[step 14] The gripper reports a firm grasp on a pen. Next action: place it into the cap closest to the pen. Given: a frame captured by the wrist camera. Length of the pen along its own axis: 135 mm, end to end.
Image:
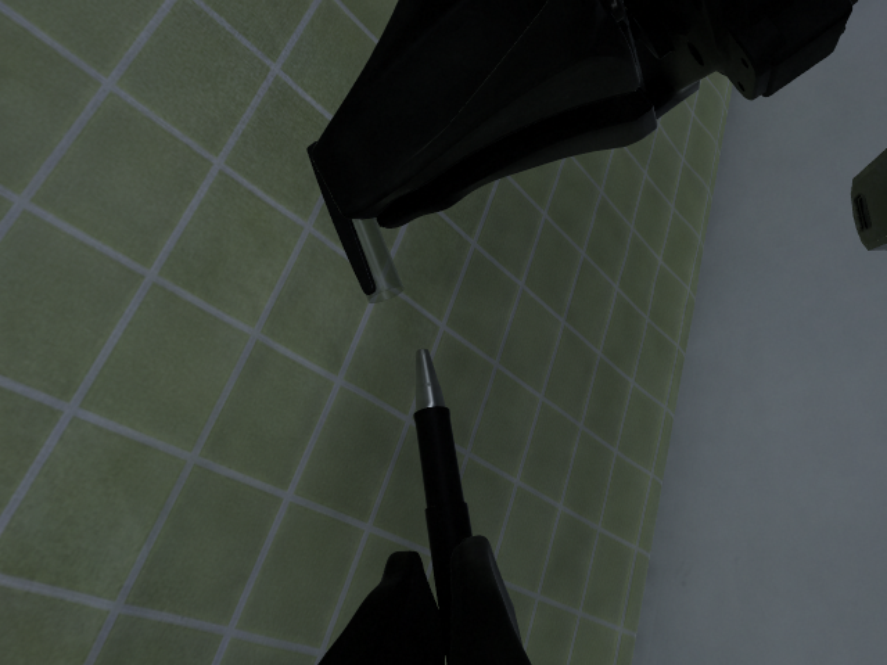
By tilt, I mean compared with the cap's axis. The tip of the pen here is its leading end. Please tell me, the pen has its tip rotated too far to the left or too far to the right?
Too far to the right.

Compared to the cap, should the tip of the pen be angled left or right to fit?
Left.

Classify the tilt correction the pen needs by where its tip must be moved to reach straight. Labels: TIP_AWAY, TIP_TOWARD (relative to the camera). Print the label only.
TIP_TOWARD

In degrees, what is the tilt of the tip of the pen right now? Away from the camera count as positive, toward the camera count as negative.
+14°

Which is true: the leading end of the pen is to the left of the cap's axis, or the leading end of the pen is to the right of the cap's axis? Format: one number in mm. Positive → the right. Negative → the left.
3

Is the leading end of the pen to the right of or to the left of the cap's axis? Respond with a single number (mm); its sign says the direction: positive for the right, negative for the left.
3
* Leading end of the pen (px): [422, 350]
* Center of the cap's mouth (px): [386, 295]
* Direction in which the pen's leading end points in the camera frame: [-0.15, -0.91, 0.39]
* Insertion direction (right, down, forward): [-0.37, -0.91, 0.16]
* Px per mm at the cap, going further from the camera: 1.0

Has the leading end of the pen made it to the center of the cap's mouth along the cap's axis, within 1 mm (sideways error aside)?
No
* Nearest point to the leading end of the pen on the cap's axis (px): [411, 357]
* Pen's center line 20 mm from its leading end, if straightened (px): [453, 428]
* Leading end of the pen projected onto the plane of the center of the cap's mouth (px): [396, 286]
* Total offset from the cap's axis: 6 mm
